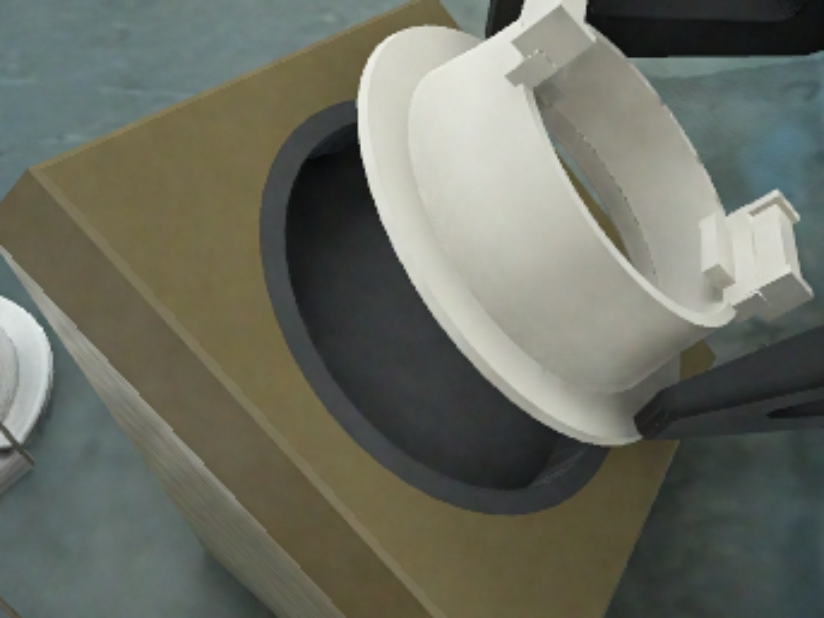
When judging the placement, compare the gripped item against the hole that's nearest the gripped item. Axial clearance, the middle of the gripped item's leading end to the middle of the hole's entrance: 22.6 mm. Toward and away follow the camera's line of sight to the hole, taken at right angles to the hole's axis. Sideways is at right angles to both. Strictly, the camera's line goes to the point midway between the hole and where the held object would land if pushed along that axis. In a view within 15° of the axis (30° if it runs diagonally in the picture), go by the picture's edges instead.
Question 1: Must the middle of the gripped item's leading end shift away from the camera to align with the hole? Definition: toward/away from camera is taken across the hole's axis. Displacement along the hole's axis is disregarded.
yes
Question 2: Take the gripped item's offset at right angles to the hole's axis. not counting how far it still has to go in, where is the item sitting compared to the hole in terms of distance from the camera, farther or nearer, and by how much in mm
nearer, 8.4 mm
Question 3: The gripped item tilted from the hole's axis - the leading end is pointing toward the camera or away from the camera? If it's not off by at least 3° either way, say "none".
toward
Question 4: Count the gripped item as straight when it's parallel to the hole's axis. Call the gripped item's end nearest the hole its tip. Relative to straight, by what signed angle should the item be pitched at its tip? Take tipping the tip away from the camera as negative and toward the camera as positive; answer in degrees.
-6.7°
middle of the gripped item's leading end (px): (534, 230)
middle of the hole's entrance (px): (468, 291)
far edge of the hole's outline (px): (559, 228)
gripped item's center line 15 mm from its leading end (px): (621, 174)
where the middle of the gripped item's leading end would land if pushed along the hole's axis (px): (429, 301)
